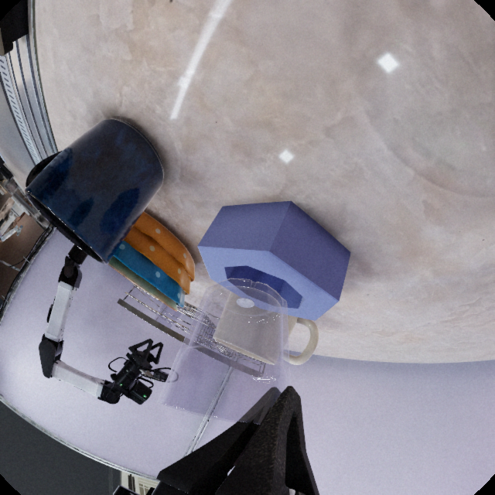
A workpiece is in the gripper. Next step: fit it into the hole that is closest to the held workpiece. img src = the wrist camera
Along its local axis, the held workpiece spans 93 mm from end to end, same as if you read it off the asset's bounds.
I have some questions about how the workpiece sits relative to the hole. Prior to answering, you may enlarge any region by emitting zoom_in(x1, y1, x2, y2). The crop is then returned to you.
zoom_in(120, 200, 380, 460)
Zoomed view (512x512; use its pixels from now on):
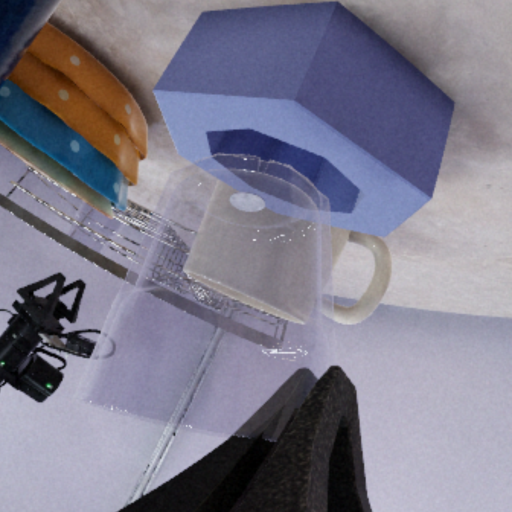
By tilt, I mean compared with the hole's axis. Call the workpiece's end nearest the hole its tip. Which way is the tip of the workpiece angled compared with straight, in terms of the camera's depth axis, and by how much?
Away from the camera, 17°
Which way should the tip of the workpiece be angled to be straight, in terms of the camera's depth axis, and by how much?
Toward the camera, 17°
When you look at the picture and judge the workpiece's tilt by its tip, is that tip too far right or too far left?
The tip is too far left.
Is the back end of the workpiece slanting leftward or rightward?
It slants rightward.
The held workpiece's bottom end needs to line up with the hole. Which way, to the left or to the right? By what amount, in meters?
right, 0.0089 m
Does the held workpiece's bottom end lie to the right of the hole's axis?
no
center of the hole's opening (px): [282, 175]
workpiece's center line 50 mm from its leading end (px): [226, 315]
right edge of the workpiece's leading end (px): [318, 212]
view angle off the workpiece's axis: 59°
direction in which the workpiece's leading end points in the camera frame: [0.15, -0.71, 0.69]
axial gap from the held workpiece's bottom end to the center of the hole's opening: 0.0138 m
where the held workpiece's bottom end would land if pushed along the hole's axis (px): [261, 167]
